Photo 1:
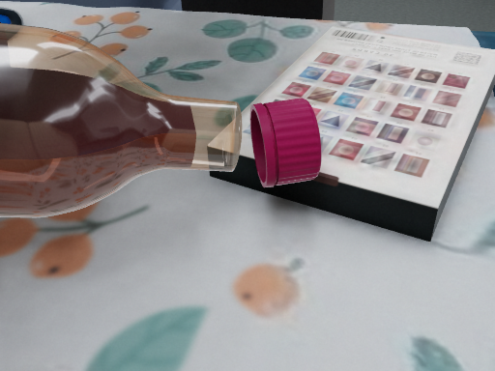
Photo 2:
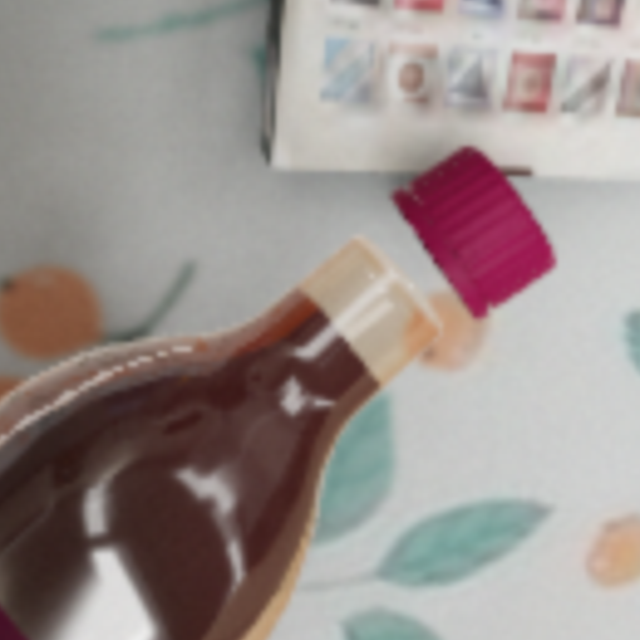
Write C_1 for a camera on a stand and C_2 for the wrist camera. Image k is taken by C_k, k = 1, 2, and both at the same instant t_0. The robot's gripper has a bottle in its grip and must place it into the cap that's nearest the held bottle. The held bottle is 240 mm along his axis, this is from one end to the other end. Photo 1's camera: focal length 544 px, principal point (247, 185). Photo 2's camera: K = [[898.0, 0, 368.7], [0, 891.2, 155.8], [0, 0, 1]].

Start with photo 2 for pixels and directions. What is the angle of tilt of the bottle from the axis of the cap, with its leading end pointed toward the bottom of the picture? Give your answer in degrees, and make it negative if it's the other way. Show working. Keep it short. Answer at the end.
Leading end at (398, 283)
50 mm back along its center line: (198, 468)
If it were straight, that would be at (187, 433)
The difference has a component of 33.3 px toward the bottom of the picture
At about 5.39 px/mm, that's 33.3 / 5.39 = 6.2 mm
Its rear end leans asin(6.2 / 50) = 7° that way, so its leading end points toward the top of the picture
=> -7
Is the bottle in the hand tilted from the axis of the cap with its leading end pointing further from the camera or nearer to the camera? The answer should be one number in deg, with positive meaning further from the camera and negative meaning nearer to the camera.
13
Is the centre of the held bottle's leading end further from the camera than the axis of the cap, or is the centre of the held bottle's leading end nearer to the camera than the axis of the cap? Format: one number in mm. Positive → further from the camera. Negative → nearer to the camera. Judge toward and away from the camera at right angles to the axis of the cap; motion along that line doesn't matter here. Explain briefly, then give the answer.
Photo 2: leading end at (398, 283), cap at (433, 257)
Photo 1: leading end at (233, 136), cap at (258, 146)
Let g be the gap along the axis, d the offset away from photo 2's camera, and s the offset downward in photo 2
s ≈ 0.2 mm
In photo 2 it looks 8.5 mm out along the axis: 1.0 g + 0.02 d = 8.5
In photo 1 it looks -4.8 mm across the axis (down is positive): 1.0 d + 0.07 s = -4.8
Solving: g = 8.6 mm, d = -4.8 mm
=> -4.8
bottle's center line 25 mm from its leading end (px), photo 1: (163, 132)
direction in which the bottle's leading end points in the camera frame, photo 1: [0.96, 0.04, 0.27]
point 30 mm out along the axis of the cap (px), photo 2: (310, 344)
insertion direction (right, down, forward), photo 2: [0.82, -0.58, 0.02]
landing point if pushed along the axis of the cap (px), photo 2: (434, 258)
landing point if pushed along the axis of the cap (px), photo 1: (256, 133)
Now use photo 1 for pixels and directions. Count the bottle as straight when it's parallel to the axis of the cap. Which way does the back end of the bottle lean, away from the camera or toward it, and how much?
Toward the camera, 8 degrees.
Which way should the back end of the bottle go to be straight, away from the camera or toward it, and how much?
Away from the camera, 8 degrees.
